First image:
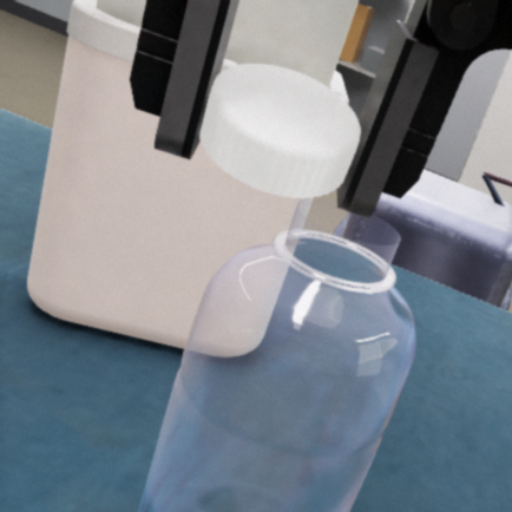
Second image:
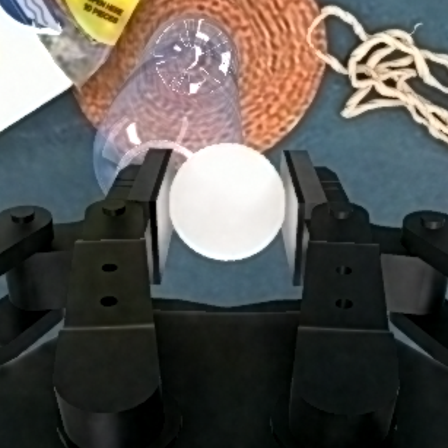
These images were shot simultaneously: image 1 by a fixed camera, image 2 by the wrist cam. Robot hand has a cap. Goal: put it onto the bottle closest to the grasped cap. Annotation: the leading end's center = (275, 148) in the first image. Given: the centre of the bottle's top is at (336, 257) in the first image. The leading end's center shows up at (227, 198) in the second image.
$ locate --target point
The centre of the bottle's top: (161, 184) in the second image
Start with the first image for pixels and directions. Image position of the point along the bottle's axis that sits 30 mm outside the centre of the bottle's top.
(378, 140)
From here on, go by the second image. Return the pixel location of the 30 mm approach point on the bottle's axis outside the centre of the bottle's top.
(150, 234)
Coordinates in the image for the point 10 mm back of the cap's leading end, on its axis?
(227, 204)
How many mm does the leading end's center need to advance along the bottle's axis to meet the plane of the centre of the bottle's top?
22.5 mm
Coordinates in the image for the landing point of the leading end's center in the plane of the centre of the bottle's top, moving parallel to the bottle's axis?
(227, 163)
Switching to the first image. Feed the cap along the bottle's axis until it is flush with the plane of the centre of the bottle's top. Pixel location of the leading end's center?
(246, 243)
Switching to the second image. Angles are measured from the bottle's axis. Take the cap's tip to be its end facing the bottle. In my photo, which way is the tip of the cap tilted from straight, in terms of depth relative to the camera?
Away from the camera
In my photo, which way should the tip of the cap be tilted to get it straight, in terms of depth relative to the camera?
Toward the camera
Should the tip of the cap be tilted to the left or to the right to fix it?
The tip should be tilted to the left.
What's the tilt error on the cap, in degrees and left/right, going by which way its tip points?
3° right
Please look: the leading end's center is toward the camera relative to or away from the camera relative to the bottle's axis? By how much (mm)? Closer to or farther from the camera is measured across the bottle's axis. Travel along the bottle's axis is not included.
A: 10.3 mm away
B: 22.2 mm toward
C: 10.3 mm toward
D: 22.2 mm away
C
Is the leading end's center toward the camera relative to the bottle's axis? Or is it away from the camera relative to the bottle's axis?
toward
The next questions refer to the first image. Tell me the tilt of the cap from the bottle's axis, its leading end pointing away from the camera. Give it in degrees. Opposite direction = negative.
+21
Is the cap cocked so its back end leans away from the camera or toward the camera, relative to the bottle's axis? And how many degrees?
toward, 21°
